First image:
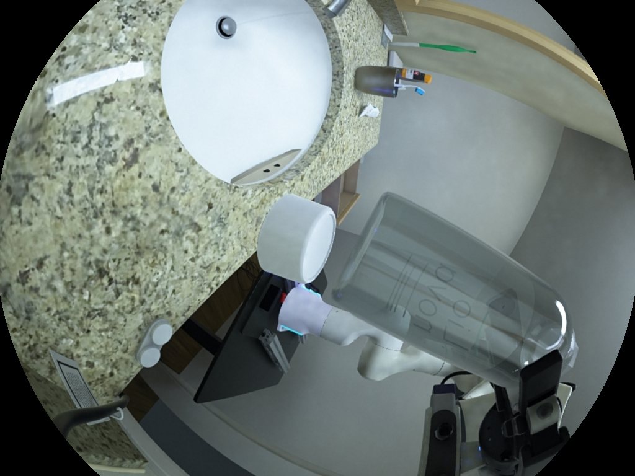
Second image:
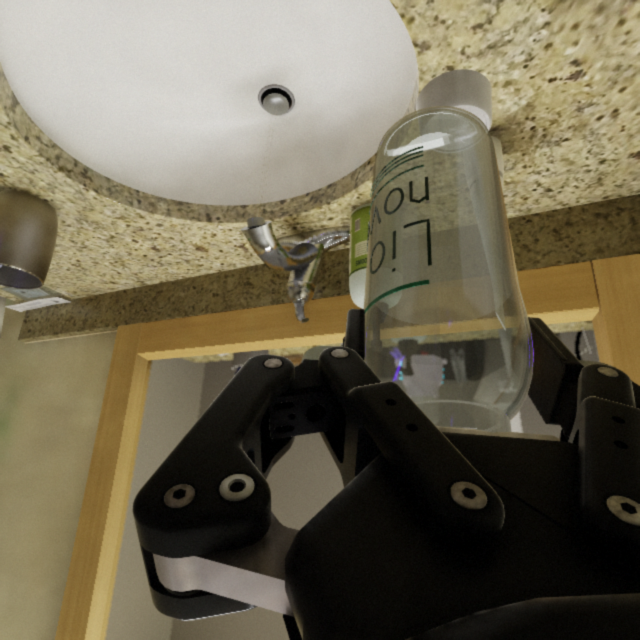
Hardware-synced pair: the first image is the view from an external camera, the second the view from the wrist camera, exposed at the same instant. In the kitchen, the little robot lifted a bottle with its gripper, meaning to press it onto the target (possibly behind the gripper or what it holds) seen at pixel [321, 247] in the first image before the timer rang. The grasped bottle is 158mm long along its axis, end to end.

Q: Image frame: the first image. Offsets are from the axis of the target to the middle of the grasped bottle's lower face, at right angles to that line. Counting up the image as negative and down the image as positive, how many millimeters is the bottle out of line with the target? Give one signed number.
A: -6.2 mm

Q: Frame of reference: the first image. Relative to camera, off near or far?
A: Far

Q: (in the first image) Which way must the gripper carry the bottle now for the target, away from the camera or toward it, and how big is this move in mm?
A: Toward the camera, 10.2 mm.

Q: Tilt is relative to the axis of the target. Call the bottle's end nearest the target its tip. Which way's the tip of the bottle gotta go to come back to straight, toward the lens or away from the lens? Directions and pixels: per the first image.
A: Away

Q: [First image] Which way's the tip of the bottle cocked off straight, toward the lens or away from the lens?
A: Toward

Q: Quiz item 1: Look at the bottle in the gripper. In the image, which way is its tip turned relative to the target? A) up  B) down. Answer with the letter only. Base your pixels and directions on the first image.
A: A

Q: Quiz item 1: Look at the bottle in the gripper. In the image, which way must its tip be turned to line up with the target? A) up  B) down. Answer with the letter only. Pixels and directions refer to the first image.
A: B

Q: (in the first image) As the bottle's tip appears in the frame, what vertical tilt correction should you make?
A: Tip tilted down
